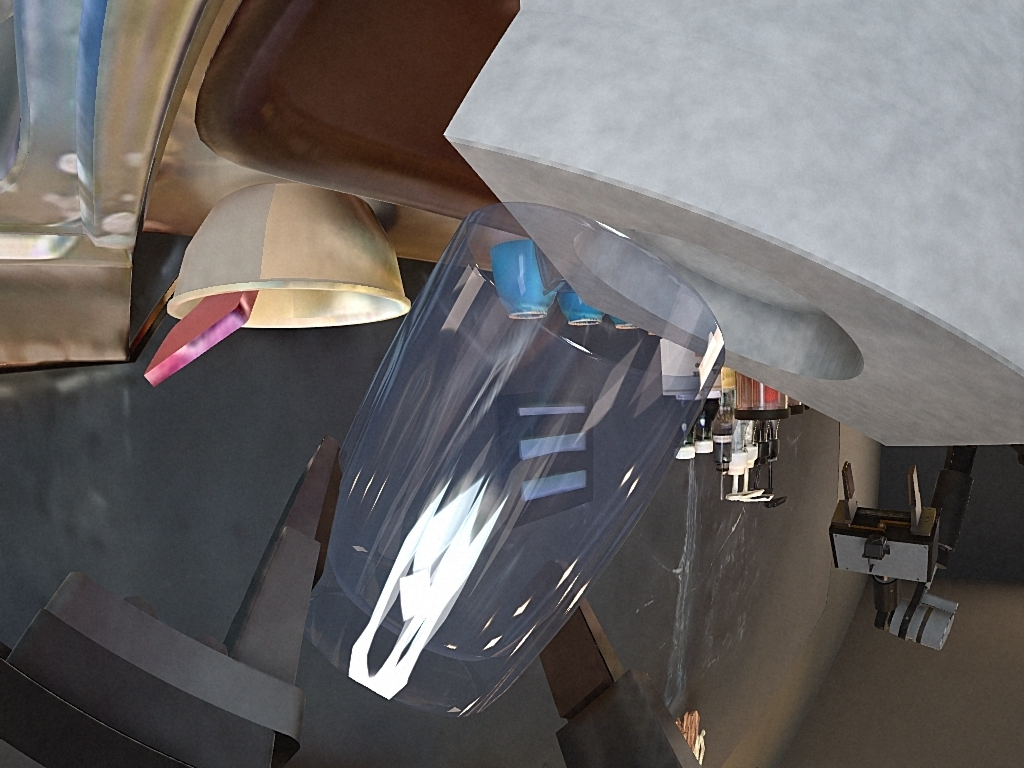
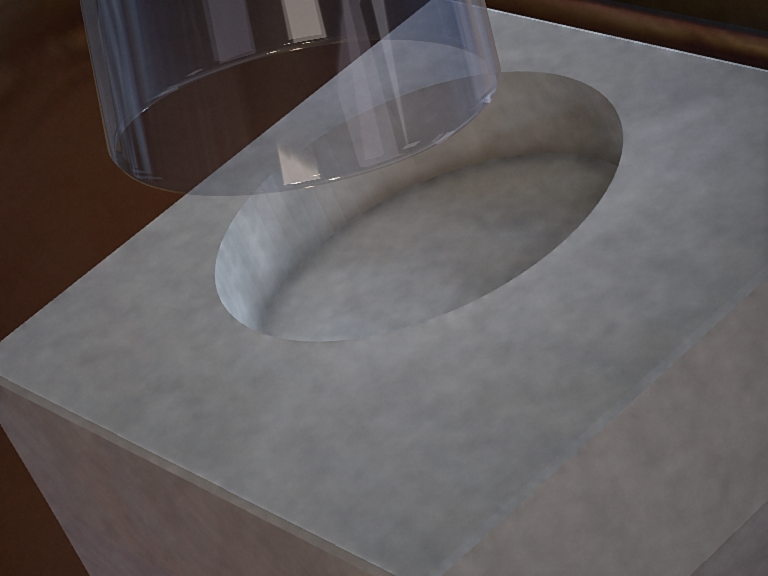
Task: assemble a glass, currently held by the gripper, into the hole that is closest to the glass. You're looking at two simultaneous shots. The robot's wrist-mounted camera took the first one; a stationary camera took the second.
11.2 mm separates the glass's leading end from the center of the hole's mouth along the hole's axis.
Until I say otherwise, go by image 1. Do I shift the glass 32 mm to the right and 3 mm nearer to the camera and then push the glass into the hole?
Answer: Not yet. Swing the glass's tail end 14° further from the camera, pivoting on its leading end. Then make that move, and push it straight in.
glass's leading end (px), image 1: [588, 300]
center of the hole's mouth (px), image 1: [715, 311]
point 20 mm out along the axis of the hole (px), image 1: [685, 381]
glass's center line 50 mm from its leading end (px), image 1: [495, 467]
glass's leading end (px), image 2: [305, 113]
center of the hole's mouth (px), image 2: [415, 199]
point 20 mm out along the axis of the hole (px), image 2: [375, 113]
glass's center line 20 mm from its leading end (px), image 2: [285, 17]
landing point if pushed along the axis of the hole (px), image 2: [327, 159]
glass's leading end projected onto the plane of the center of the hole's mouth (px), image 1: [605, 263]
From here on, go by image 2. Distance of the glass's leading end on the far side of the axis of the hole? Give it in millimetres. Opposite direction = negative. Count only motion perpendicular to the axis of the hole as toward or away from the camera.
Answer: 30
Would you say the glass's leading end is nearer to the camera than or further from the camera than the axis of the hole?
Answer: further
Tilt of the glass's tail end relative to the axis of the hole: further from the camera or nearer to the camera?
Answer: further
